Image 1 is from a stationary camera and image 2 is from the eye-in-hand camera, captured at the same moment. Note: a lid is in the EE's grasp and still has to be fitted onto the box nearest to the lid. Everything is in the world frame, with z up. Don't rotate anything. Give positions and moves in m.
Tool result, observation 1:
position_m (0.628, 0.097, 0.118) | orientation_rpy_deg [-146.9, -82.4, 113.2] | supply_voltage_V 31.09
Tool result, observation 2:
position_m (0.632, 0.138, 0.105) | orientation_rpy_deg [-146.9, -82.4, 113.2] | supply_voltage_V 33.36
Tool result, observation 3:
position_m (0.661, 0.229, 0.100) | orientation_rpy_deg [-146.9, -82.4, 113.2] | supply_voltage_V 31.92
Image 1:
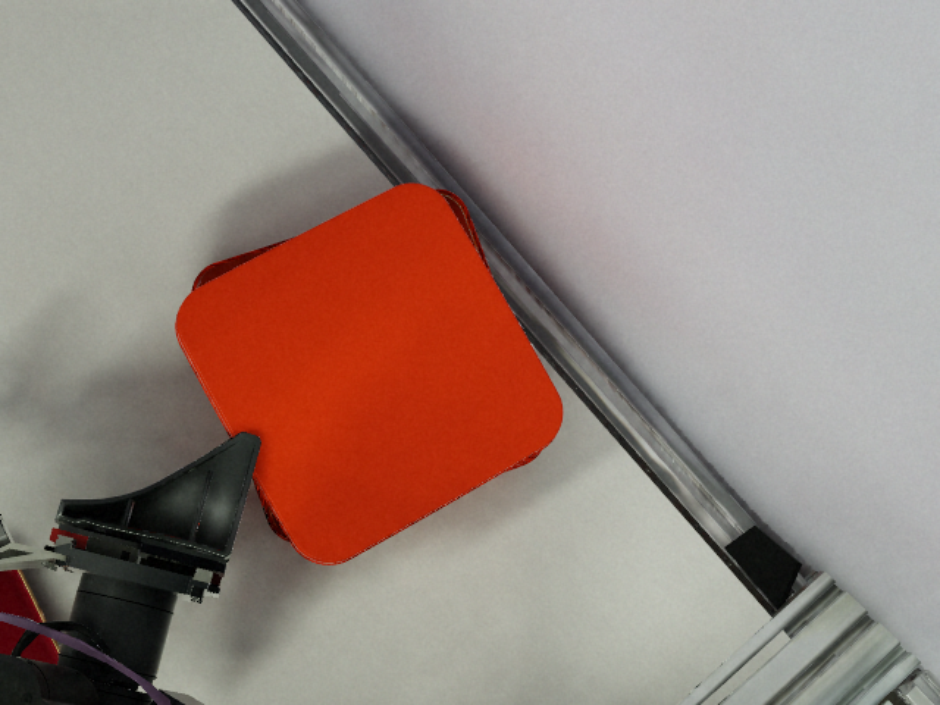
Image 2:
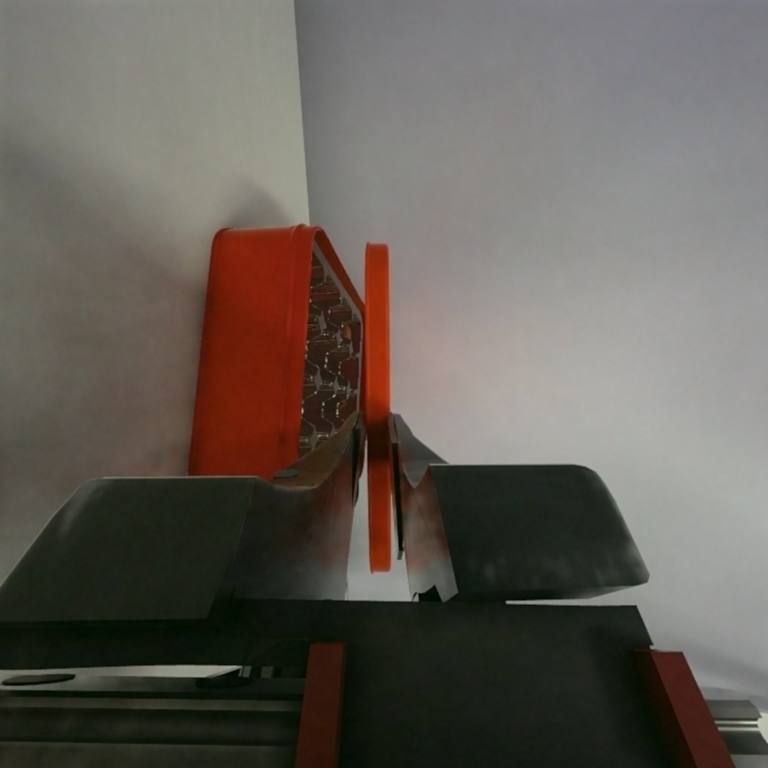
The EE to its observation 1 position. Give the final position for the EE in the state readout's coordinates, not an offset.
(0.628, 0.097, 0.118)
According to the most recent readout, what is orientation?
[-146.9, -82.4, 113.2]
